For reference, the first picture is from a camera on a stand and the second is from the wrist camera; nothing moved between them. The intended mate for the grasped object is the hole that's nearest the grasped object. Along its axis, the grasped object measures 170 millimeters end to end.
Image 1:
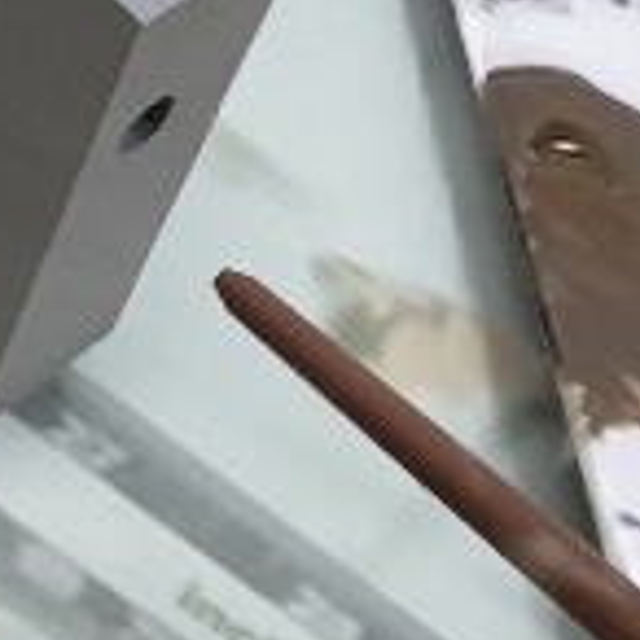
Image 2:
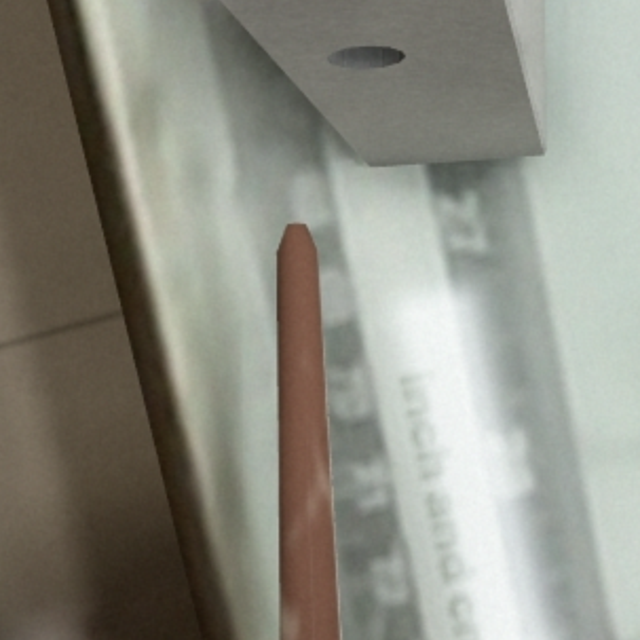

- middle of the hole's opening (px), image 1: (145, 126)
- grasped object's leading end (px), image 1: (219, 276)
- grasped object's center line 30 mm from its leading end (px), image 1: (541, 548)
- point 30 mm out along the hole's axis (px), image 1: (446, 413)
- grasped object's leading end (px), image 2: (296, 225)
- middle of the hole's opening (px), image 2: (366, 57)
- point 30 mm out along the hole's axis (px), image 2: (373, 460)
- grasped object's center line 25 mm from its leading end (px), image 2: (307, 553)
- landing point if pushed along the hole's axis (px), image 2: (292, 62)
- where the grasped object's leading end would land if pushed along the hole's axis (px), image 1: (94, 157)
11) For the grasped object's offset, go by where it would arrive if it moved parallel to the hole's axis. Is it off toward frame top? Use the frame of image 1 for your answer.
No
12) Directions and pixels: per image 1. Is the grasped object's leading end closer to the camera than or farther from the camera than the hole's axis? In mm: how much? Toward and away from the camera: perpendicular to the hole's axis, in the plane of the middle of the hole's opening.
closer, 3.7 mm
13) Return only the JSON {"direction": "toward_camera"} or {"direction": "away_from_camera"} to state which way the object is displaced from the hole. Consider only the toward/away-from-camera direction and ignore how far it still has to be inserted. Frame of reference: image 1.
{"direction": "toward_camera"}
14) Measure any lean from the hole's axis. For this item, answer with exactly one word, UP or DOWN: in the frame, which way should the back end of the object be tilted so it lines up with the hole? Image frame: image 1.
DOWN
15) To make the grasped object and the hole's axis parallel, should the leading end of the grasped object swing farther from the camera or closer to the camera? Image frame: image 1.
closer
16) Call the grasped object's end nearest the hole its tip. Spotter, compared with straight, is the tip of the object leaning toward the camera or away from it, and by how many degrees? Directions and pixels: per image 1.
Away from the camera, 2.0°
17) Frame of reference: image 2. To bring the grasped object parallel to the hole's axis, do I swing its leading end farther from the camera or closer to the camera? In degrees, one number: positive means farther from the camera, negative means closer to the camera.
-3.9
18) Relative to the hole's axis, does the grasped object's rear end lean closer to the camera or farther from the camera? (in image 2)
closer
